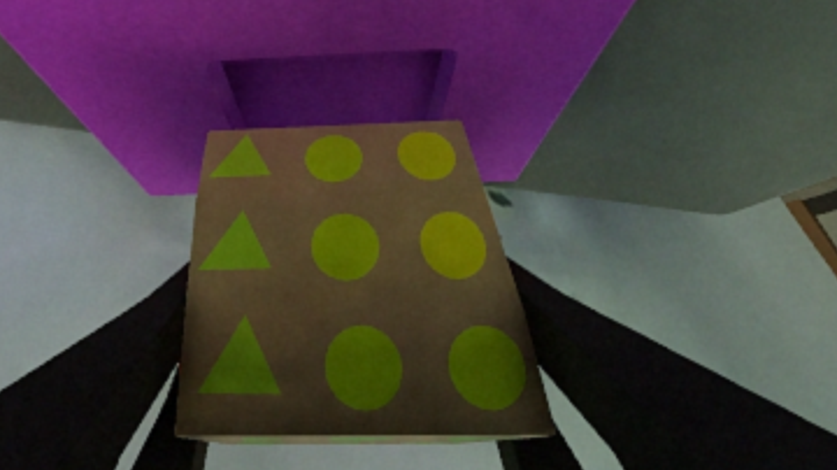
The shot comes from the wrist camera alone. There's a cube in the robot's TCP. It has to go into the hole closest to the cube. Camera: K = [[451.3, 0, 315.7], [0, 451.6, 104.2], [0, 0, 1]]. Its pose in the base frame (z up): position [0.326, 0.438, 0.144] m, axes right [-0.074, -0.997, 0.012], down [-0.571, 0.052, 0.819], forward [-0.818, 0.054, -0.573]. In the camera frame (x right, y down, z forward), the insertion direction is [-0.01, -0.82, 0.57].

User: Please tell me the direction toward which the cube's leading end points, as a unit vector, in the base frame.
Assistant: [-0.05, -0.01, -1.00]
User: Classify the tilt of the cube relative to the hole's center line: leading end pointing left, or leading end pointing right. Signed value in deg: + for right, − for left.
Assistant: 0
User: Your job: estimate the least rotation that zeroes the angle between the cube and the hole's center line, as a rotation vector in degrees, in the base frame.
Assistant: [0, -3, 0]
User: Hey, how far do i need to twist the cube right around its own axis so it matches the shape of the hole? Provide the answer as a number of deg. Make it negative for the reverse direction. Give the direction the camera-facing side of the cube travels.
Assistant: 0
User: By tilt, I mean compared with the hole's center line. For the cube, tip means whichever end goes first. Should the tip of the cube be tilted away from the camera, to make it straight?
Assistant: No
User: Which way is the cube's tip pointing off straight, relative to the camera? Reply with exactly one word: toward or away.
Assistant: away
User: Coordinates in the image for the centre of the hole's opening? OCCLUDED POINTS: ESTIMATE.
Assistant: (334, 123)
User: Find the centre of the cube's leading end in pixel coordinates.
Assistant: (338, 184)
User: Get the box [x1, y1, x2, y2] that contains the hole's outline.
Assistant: [201, 46, 460, 175]
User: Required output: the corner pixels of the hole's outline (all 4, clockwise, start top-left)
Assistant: (201, 61), (460, 46), (427, 167), (250, 175)
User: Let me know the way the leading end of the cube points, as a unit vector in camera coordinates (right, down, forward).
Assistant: [0.00, -0.79, 0.61]
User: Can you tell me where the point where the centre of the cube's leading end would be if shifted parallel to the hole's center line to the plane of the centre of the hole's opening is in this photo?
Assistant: (335, 123)
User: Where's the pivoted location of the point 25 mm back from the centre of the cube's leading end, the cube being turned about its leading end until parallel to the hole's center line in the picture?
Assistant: (342, 280)
